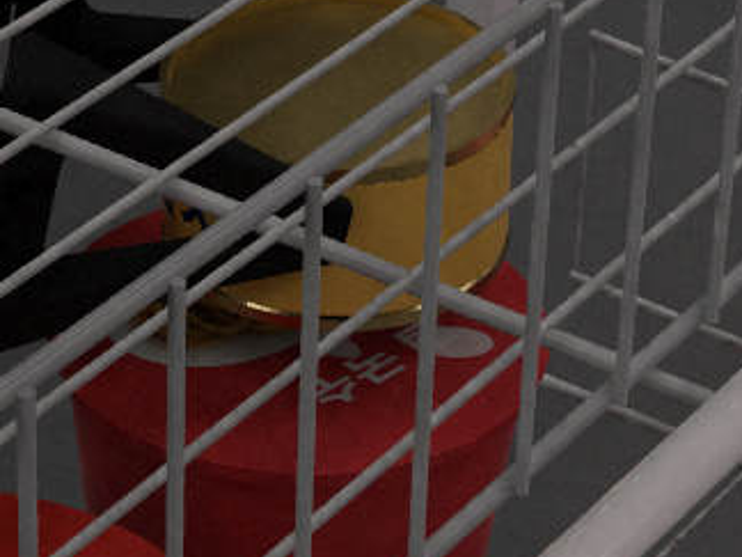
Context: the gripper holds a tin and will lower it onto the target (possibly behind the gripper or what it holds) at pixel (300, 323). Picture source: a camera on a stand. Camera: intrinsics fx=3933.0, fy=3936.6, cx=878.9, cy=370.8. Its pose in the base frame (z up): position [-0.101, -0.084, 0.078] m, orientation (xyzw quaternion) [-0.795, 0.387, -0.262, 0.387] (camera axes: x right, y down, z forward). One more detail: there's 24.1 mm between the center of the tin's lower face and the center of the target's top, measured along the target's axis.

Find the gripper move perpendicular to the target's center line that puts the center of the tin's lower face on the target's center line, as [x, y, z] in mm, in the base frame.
[-4.2, 5.4, 0.0]

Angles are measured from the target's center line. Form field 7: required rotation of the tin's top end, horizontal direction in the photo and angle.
Right, 2°

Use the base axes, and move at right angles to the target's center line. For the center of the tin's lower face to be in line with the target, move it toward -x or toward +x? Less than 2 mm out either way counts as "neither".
-x

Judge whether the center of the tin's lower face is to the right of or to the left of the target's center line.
Right

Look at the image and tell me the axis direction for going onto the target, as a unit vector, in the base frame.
[0.00, 0.00, -1.00]

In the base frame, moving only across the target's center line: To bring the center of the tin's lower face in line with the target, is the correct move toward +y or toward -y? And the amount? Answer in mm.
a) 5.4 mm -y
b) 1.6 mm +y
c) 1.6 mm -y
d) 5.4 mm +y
d

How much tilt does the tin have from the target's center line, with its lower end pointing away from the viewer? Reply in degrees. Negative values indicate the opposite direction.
0

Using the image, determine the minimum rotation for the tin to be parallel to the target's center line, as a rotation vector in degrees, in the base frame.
[1, 1, 0]
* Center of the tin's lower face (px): (336, 233)
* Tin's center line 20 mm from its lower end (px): (337, 155)
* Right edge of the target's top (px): (552, 334)
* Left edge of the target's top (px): (43, 311)
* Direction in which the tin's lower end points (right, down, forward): [-0.09, 0.81, 0.57]
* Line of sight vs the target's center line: 56°
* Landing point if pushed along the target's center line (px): (332, 325)
